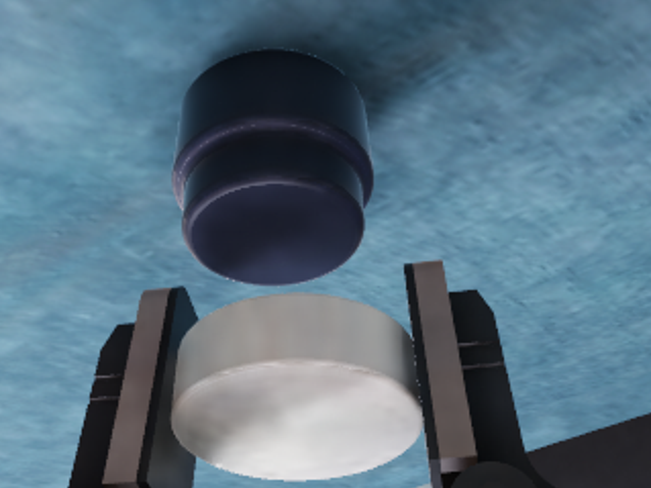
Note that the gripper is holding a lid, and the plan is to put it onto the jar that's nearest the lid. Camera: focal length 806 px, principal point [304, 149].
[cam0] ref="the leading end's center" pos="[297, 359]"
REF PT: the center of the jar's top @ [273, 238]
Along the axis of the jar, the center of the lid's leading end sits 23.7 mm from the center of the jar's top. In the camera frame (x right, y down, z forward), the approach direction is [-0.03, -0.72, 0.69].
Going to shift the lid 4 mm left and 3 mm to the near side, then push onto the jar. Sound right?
Yes. It's already straight, so go ahead.

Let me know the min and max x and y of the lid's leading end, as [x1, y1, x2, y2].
[178, 290, 415, 415]

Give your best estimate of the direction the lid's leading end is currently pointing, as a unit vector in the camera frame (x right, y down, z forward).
[-0.01, -0.71, 0.71]

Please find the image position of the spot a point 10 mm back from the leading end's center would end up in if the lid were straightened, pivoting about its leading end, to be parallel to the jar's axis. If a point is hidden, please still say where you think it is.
[298, 415]

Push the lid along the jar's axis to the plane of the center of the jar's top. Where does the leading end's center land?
[294, 246]

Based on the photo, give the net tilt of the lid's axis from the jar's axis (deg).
2
